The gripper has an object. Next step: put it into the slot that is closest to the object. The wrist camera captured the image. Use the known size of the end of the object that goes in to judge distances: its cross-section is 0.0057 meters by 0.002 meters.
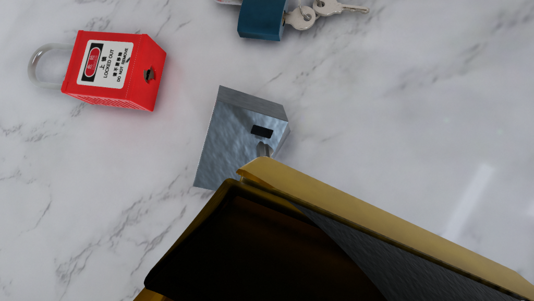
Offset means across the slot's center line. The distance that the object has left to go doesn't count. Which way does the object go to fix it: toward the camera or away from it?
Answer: Toward the camera, 3.6 mm.

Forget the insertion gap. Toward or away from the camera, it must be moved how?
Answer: Toward the camera

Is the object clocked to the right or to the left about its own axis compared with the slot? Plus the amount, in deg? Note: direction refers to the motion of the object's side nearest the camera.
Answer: right, 7°

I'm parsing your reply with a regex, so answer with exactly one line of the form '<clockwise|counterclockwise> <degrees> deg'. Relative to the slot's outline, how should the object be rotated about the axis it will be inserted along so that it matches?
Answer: counterclockwise 7 deg

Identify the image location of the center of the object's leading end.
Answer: (263, 143)

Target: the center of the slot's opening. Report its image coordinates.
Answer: (261, 131)

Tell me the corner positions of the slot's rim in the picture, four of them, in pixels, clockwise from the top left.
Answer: (253, 124), (273, 130), (270, 138), (250, 133)

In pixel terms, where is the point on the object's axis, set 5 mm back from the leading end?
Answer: (264, 152)

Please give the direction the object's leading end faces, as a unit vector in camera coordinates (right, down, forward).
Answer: [-0.08, -0.55, 0.83]

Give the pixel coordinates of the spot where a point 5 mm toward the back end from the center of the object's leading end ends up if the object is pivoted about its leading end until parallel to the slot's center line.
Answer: (264, 152)

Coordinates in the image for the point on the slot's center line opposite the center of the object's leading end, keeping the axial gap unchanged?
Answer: (262, 134)

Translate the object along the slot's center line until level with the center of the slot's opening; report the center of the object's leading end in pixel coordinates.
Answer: (263, 140)
